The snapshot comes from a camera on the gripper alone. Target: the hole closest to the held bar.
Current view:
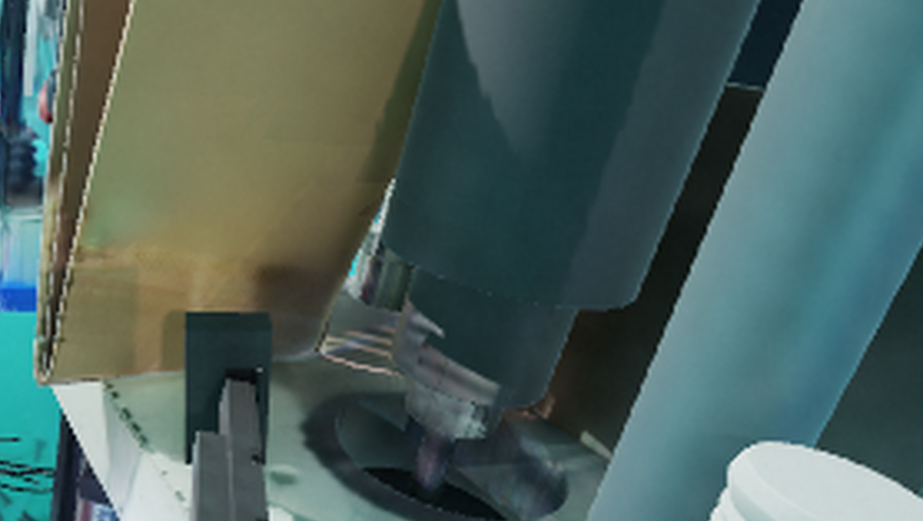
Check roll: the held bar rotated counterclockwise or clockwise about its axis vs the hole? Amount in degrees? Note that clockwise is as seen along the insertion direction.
Unclear from this view: somewhere between 28° clockwise and 0°. A closer look or another angle would help.
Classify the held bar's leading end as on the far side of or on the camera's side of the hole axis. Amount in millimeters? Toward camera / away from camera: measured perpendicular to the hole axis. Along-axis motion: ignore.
3 mm to the camera's side
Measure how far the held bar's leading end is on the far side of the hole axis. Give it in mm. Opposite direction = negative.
-3
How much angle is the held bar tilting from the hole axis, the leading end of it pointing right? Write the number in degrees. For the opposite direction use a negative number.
1
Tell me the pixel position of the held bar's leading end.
[236, 395]
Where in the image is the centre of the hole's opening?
[242, 386]
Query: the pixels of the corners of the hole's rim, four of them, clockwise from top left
[225, 368], [260, 369], [258, 403], [224, 403]
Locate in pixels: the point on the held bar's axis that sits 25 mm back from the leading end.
[238, 428]
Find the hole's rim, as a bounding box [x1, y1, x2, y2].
[224, 368, 260, 403]
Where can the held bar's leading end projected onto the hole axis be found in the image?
[243, 401]
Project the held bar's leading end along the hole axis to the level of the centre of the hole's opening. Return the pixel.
[235, 381]
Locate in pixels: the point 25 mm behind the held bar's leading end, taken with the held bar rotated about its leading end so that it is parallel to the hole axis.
[239, 427]
